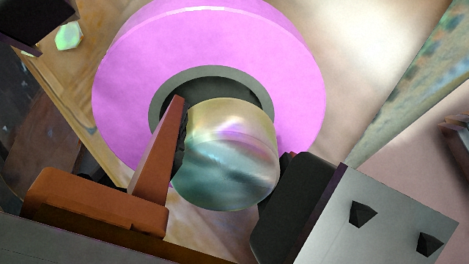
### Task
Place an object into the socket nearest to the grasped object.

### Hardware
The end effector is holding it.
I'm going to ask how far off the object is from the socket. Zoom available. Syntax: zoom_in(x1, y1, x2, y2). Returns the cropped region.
zoom_in(150, 10, 350, 210)
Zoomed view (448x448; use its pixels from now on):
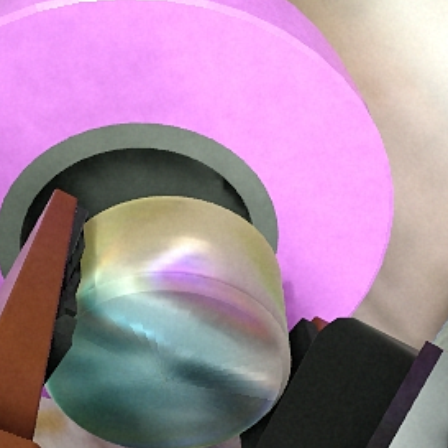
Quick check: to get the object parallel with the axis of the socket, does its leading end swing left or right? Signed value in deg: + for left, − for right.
+4
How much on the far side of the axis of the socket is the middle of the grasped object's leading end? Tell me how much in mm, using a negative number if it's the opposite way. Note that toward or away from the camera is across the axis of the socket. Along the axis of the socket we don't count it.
+4.5
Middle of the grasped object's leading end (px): [167, 294]
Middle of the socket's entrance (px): [138, 253]
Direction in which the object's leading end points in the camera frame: [0.01, -0.65, 0.76]
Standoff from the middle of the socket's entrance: 8.1 mm
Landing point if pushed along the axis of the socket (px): [166, 268]
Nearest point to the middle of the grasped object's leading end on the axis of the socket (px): [138, 279]
